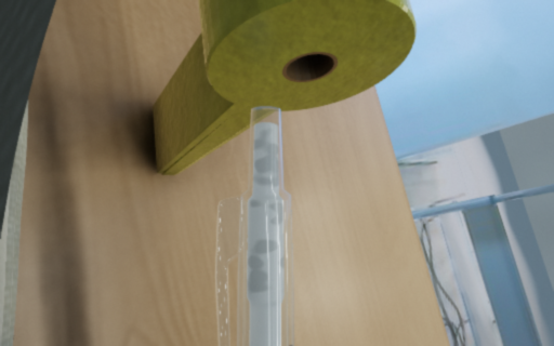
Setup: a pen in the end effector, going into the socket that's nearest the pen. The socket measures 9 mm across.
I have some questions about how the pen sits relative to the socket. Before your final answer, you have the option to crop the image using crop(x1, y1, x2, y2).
crop(140, 0, 460, 320)
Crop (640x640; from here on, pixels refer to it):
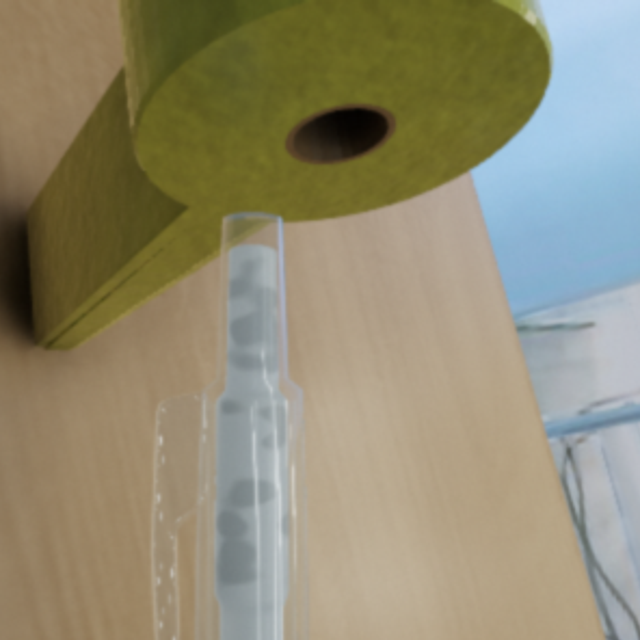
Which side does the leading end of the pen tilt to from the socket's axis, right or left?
right
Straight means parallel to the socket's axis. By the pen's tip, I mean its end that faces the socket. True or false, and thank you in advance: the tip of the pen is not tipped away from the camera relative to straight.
True
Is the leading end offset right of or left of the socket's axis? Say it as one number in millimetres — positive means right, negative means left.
-9.2
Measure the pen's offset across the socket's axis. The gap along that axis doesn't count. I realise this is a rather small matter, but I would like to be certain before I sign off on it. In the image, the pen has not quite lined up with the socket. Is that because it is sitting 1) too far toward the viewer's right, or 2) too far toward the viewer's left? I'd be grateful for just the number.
2
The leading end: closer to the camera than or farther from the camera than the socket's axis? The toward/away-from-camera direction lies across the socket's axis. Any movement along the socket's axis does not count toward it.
farther
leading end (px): [252, 217]
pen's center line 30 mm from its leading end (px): [252, 547]
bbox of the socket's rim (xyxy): [292, 108, 388, 161]
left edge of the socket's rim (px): [292, 145]
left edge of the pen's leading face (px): [222, 218]
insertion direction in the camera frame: [-0.14, -0.96, 0.24]
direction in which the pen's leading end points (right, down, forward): [0.00, -1.00, 0.09]
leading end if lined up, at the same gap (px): [351, 195]
